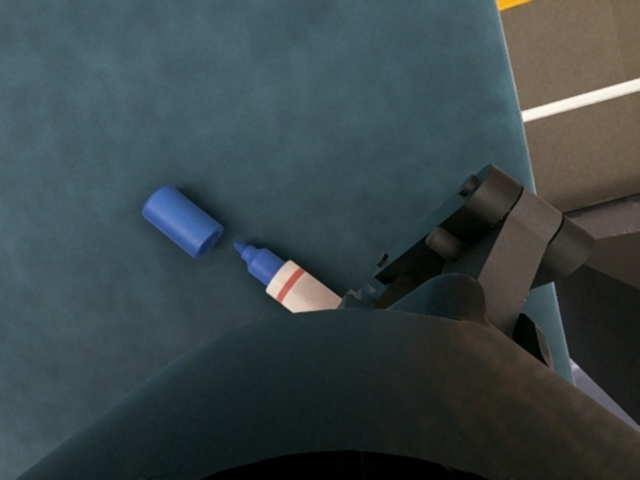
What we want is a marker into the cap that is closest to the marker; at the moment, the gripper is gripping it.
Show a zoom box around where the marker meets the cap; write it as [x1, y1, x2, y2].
[180, 170, 310, 300]
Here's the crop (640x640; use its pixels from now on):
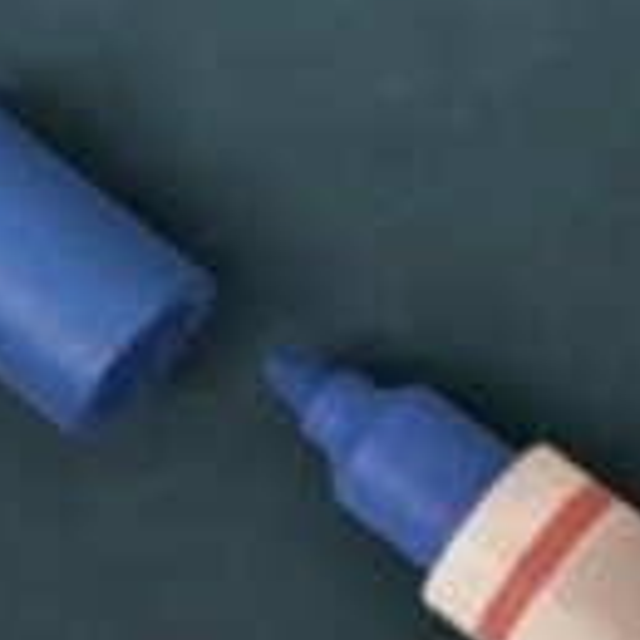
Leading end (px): (270, 357)
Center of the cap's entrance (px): (146, 359)
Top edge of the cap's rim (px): (196, 301)
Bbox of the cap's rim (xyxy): [93, 300, 197, 418]
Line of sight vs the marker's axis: 73.0°
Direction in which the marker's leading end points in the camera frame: [-0.80, -0.59, 0.13]

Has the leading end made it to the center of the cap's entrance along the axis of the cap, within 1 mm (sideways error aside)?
No
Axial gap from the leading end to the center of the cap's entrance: 8.3 mm
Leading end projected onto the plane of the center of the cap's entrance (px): (201, 301)
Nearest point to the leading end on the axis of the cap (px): (216, 416)

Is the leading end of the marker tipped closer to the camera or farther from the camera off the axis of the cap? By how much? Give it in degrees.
6.9° farther

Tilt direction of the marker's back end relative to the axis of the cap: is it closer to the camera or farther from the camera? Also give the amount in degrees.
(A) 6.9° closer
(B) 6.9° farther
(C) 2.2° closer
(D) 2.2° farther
A

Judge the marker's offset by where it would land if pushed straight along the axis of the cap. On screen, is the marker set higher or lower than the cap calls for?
higher

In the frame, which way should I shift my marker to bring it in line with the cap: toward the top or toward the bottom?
bottom

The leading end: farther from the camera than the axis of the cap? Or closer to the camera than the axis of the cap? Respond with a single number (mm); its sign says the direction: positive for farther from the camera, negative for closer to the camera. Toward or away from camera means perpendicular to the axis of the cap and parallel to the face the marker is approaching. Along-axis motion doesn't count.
1.5

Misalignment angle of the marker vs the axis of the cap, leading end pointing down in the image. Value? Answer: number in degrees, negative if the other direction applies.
1.3

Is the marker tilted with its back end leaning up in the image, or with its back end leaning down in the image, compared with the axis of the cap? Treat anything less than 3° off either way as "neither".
neither
